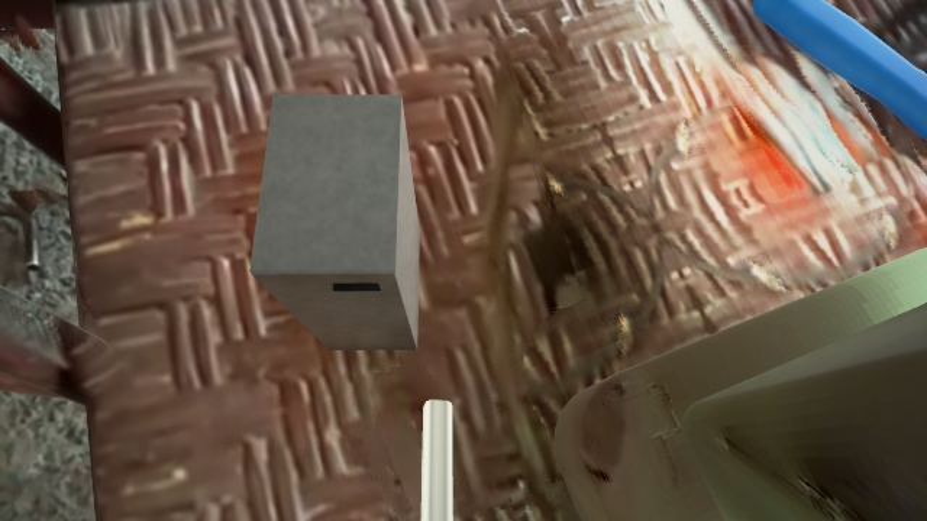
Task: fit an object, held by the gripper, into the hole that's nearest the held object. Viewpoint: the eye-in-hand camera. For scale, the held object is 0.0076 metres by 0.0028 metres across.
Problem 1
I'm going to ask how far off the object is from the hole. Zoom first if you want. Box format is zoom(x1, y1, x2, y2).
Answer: zoom(300, 151, 670, 521)
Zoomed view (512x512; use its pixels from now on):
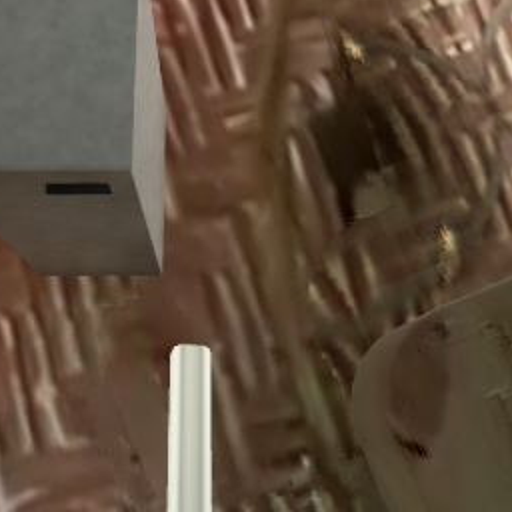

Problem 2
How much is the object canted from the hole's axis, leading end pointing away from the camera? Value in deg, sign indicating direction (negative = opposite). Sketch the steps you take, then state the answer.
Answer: If it were straight, the object would be seen about 84° from end-on
It's seen about 75° from end-on
Its back end leans 84 - 75 = 9° nearer to the camera, so its leading end points further from the camera
Final answer: 9

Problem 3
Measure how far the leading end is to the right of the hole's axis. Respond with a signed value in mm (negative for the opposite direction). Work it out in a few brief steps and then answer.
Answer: Leading end at (190, 347), hole at (76, 189)
Gap along the axis ≈ 25.3 mm
Pushed straight in, it lands at (191, 185)
Its miss has a component of 114.6 px to the right
Scale that way ≈ 6.26 px/mm
Offset = 114.6 / 6.26 = 18.3 mm
Final answer: 18.3

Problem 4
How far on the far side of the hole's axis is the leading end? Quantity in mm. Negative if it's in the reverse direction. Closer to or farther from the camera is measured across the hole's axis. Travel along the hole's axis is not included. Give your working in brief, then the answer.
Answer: Leading end at (190, 347), hole at (76, 189)
Gap along the axis ≈ 25.3 mm
Pushed straight in, it lands at (191, 185)
Its miss has a component of 6.8 px nearer to the camera
Scale that way ≈ 1.91 px/mm
Offset = 6.8 / 1.91 = 3.6 mm
Final answer: -3.6

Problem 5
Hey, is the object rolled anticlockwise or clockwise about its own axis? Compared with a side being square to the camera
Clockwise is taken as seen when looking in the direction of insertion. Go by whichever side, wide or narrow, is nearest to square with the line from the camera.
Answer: Clockwise
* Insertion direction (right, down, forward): [-0.01, -0.94, 0.35]
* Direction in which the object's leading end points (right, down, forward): [-0.01, -0.87, 0.49]
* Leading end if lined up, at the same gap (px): (66, 349)
